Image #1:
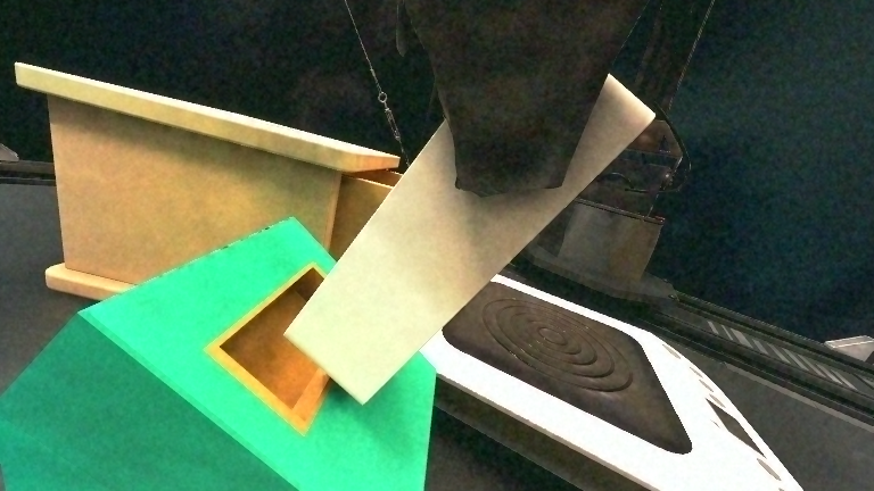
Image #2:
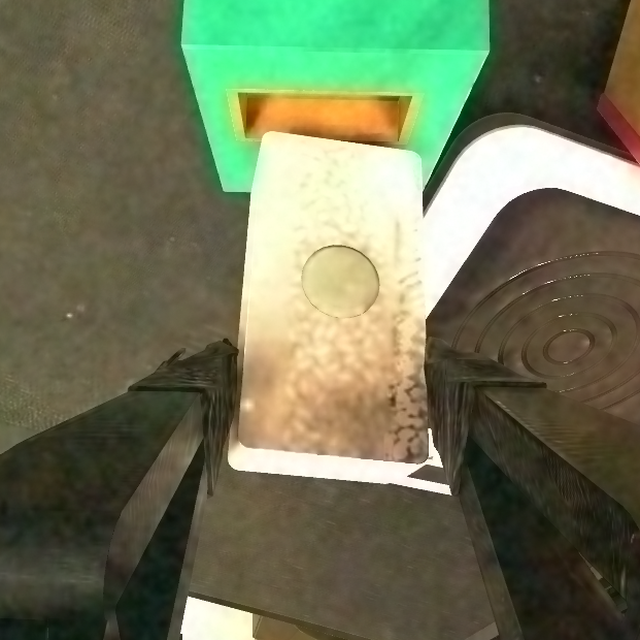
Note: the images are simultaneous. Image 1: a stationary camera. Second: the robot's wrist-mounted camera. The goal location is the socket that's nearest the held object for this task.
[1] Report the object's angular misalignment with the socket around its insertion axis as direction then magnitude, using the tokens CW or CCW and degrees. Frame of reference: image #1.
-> CW 10
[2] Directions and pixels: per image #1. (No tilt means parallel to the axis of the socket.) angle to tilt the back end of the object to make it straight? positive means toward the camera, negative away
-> -4°
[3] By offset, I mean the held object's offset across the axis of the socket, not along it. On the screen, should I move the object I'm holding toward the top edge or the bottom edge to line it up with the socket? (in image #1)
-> top
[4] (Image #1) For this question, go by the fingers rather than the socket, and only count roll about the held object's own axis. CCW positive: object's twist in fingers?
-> -9°
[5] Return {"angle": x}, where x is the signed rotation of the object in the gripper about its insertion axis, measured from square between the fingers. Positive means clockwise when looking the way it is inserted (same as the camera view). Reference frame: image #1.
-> {"angle": 9}
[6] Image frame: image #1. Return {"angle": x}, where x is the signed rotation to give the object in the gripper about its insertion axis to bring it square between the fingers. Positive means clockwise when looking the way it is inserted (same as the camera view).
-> {"angle": -9}
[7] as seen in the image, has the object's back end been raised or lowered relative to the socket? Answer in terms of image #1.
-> it's been raised.
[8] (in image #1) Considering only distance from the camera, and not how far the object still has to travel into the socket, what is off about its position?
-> It is too far from the camera
